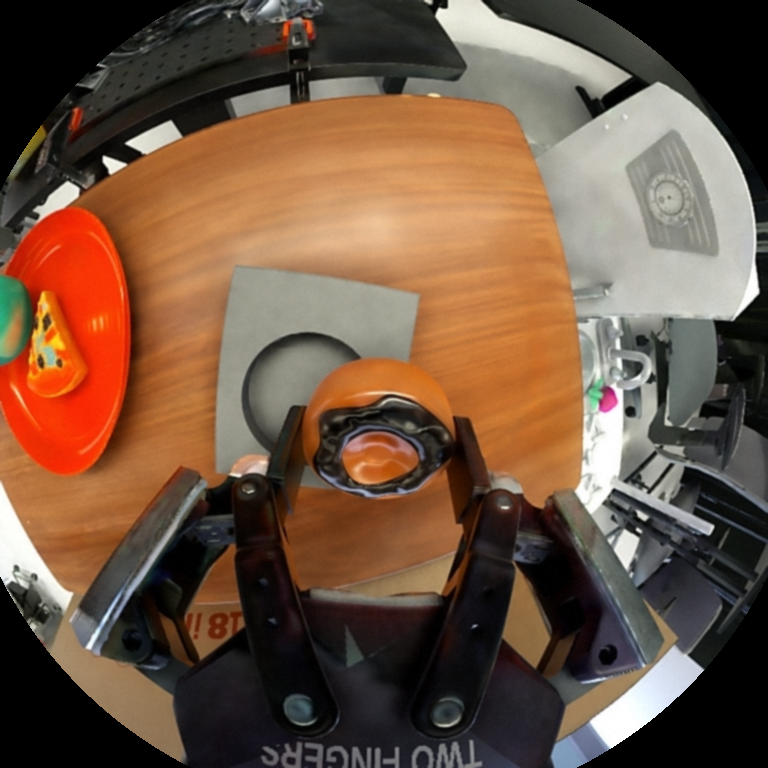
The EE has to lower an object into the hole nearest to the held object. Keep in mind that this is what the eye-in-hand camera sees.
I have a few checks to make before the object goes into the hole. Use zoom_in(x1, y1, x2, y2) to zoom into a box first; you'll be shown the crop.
zoom_in(190, 100, 640, 550)
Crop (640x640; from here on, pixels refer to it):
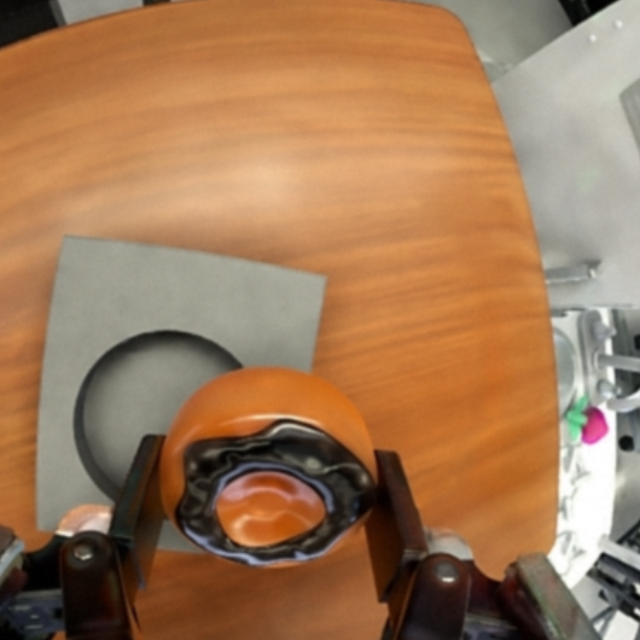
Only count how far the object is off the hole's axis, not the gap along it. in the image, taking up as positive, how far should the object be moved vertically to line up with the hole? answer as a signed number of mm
+4 mm
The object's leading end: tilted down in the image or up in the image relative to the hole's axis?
up
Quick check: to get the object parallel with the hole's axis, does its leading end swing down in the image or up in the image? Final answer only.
down
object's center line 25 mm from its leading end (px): (266, 510)
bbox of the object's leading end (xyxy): [174, 363, 364, 515]
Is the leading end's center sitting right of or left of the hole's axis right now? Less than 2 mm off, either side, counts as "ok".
right
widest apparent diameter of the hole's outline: 193 px
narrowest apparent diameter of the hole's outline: 188 px
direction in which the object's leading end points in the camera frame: [0.01, -0.53, 0.85]
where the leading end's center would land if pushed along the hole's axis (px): (260, 437)
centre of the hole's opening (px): (168, 429)
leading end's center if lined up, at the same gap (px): (164, 441)
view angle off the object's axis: 38°
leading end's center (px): (268, 450)
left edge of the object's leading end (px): (173, 443)
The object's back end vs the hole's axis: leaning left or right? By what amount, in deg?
left, 11°
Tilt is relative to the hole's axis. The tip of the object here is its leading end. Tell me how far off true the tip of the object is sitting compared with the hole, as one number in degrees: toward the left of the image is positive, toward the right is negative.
-11°
